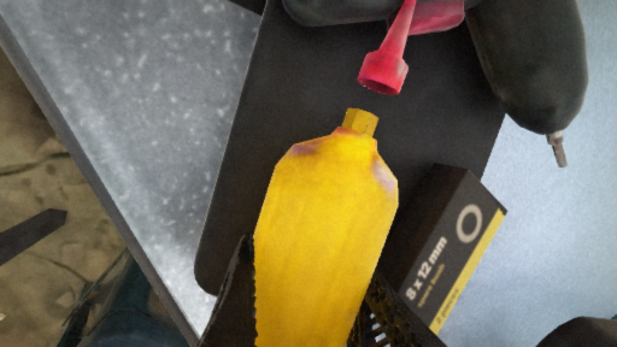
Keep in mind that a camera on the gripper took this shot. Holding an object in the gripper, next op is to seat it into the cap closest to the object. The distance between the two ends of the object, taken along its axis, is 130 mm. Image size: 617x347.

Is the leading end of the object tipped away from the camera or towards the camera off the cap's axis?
Away

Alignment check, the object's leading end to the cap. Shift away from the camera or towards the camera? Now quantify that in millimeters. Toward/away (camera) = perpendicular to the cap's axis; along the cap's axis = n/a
Unclear from this view: probably between 3 mm towards and 7 mm away. I'd look again from closer, or from another side.

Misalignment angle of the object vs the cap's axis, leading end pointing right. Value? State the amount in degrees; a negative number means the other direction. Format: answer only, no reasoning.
-3
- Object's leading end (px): [362, 114]
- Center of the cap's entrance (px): [377, 86]
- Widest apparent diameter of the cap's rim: 38 px
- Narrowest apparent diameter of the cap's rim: 9 px
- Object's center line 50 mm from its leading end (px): [325, 218]
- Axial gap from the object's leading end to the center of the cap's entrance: 14 mm
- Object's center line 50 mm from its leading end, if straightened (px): [321, 213]
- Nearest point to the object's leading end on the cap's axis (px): [365, 116]
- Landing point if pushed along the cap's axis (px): [374, 84]
